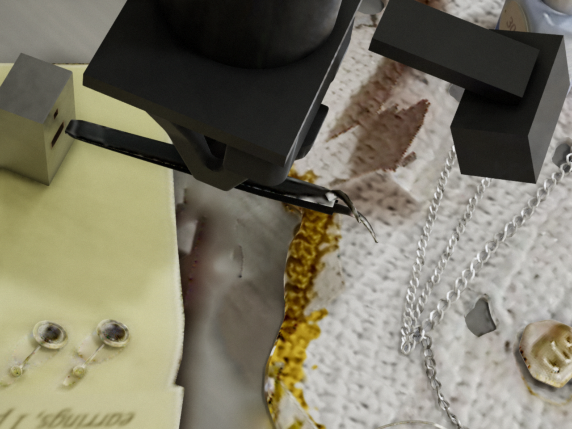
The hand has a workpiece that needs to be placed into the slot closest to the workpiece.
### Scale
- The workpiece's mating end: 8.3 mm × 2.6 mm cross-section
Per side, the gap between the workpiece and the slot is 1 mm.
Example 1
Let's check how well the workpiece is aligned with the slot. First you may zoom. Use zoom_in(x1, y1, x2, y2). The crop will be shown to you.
zoom_in(30, 80, 140, 190)
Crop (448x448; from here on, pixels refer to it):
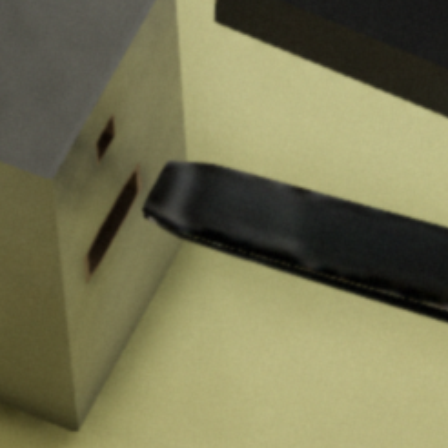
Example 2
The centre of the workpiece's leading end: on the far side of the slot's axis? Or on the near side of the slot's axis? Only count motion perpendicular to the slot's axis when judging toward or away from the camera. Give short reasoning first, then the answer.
Leading end at [156, 189], slot at [113, 223]
Gap along the axis ≈ 3.1 mm
Pushed straight in, it lands at [125, 177]
Its miss has a component of 3.7 px to the near side
Scale that way ≈ 2.98 px/mm
Offset = 3.7 / 2.98 = 1.2 mm
Final answer: Near side
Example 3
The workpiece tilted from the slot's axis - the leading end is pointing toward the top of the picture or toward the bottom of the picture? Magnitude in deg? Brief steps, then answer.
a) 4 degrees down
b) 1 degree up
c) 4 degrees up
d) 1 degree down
Leading end at [156, 189]
20 mm back along its center line: [351, 246]
If it were straight, that would be at [353, 262]
The difference has a component of 14.0 px toward the top of the picture
At about 10.78 px/mm, that's 14.0 / 10.78 = 1.3 mm
Its rear end leans asin(1.3 / 20) = 4° that way, so its leading end points toward the bottom of the picture
Final answer: a
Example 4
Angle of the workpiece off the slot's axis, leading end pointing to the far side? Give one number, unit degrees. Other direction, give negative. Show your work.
If it were straight, the workpiece would be seen about 74° from end-on
It's seen about 69° from end-on
Its rear end leans 74 - 69 = 5° to the near side, so its leading end points to the far side
Final answer: 5
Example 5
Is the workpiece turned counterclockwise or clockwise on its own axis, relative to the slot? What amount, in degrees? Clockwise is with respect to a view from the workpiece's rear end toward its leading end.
Counterclockwise, 1 degree
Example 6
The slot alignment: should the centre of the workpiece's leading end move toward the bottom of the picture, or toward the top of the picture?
Down
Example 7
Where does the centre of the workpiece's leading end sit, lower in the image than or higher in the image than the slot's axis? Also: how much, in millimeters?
Higher, 4.4 mm
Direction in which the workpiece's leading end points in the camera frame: [-0.94, -0.28, 0.21]
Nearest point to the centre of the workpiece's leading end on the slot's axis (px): [143, 234]
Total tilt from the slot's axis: 7 degrees
